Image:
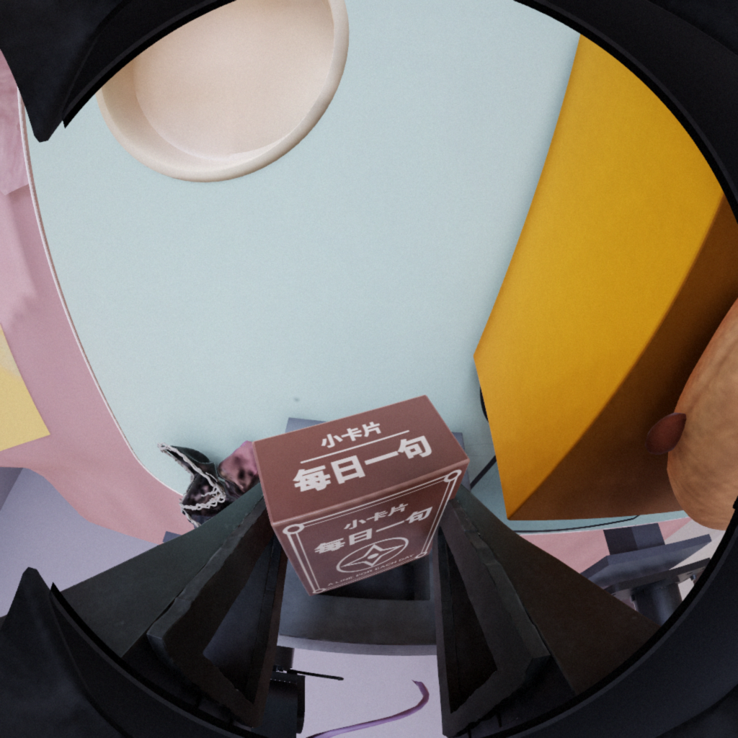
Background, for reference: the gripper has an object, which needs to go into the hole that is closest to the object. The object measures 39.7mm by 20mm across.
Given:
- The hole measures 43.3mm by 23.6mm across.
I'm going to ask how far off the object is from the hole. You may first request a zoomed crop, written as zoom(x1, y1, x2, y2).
zoom(210, 390, 500, 680)
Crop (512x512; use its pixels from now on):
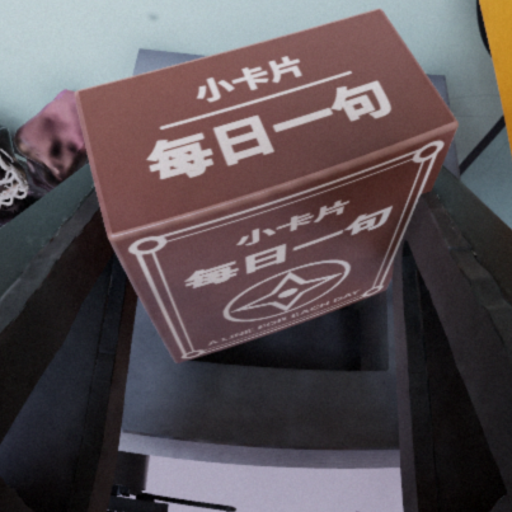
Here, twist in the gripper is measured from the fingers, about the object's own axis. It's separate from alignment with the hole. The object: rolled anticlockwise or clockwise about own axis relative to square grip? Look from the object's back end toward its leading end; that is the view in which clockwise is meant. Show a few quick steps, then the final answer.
Across its leading end, its midline runs from (158, 314) to (364, 245)
Square in the fingers, that would run from (155, 274) to (374, 283)
So it's rolled about 23° anticlockwise
Answer: Anticlockwise
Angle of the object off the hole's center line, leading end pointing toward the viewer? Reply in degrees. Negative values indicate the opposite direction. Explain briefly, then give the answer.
If it were straight, the object would be seen about 21° from end-on
It's seen about 20° from end-on
Its back end leans 21 - 20 = 1° toward the viewer, so its leading end points away from the viewer
Answer: -1
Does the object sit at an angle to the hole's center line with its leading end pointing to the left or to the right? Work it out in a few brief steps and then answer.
Leading end at (264, 281)
50 mm back along its center line: (263, 134)
If it were straight, that would be at (293, 130)
The difference has a component of 28.4 px to the left
At about 8.59 px/mm, that's 28.4 / 8.59 = 3.3 mm
Its back end leans asin(3.3 / 50) = 4° that way, so its leading end points to the right
Answer: Right
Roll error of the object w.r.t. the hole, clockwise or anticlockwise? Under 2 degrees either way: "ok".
Anticlockwise
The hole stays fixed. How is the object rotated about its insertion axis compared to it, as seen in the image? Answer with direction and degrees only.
counterclockwise 24 degrees
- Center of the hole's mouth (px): (283, 314)
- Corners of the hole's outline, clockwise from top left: (184, 254), (385, 268), (389, 371), (171, 358)
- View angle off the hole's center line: 19 degrees
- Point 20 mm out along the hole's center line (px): (294, 281)
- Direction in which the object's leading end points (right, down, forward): [-0.02, 0.74, 0.67]
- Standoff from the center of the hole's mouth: 19.3 mm
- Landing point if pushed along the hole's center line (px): (258, 313)
